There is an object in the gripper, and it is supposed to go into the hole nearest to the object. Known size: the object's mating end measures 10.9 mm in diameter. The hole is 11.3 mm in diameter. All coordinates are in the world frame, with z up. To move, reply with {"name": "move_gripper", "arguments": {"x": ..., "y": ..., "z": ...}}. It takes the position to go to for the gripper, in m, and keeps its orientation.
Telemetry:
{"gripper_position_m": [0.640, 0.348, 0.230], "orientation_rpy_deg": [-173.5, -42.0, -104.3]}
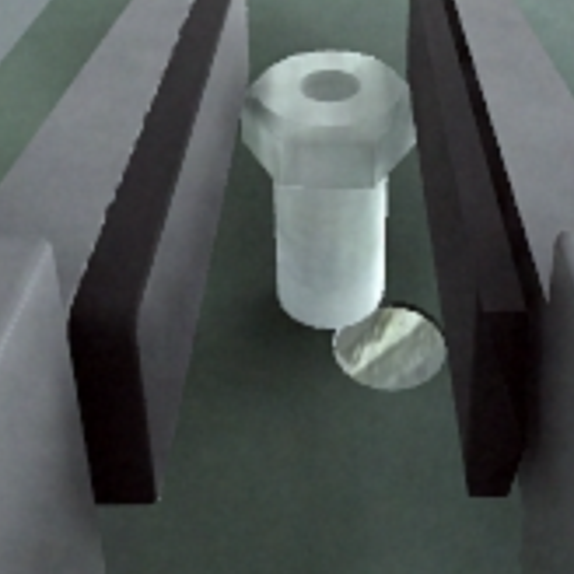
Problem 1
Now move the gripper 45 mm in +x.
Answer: {"name": "move_gripper", "arguments": {"x": 0.685, "y": 0.348, "z": 0.230}}
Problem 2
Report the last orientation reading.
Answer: [-173.5, -42.0, -104.3]
